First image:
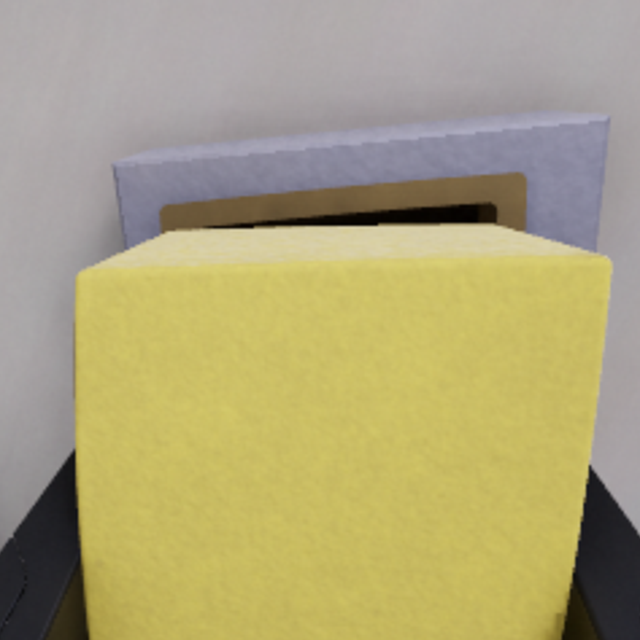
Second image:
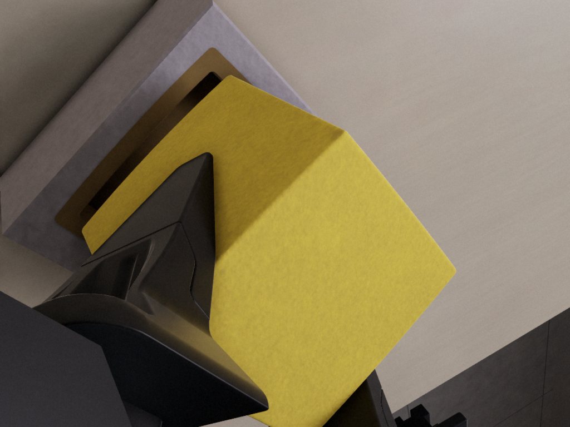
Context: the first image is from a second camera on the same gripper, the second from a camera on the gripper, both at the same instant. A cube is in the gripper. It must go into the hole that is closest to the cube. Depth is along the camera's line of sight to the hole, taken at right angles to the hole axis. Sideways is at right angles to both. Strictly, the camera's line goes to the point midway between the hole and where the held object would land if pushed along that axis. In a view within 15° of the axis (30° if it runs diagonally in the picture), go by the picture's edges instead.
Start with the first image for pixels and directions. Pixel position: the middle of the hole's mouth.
[340, 360]
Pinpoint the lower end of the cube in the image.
[322, 385]
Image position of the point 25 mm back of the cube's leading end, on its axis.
[322, 427]
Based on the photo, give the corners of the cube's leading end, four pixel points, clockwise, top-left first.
[158, 229], [502, 222], [473, 530], [174, 520]
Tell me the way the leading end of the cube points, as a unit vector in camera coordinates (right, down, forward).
[0.13, -0.33, 0.94]
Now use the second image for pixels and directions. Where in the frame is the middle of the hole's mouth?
[212, 196]
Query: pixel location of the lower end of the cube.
[222, 211]
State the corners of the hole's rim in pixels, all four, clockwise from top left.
[210, 65], [326, 180], [214, 301], [74, 216]
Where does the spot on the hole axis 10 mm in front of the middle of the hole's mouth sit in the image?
[222, 209]
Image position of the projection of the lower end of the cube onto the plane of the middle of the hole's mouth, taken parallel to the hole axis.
[206, 188]
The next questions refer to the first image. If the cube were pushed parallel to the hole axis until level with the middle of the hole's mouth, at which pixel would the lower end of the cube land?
[321, 358]
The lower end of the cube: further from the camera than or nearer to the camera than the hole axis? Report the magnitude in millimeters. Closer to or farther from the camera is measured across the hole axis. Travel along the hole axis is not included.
0.9 mm nearer
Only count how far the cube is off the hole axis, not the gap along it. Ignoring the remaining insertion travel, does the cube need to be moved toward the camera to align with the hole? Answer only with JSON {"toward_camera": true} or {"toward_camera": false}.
{"toward_camera": false}
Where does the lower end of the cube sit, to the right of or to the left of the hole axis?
left
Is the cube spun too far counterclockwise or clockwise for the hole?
Clockwise
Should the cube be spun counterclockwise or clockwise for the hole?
Counterclockwise
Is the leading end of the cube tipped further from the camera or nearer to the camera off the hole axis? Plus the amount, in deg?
5.0° further
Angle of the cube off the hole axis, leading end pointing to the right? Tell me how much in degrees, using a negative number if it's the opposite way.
0.4
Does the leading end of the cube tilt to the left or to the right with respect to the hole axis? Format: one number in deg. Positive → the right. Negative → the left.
0.4
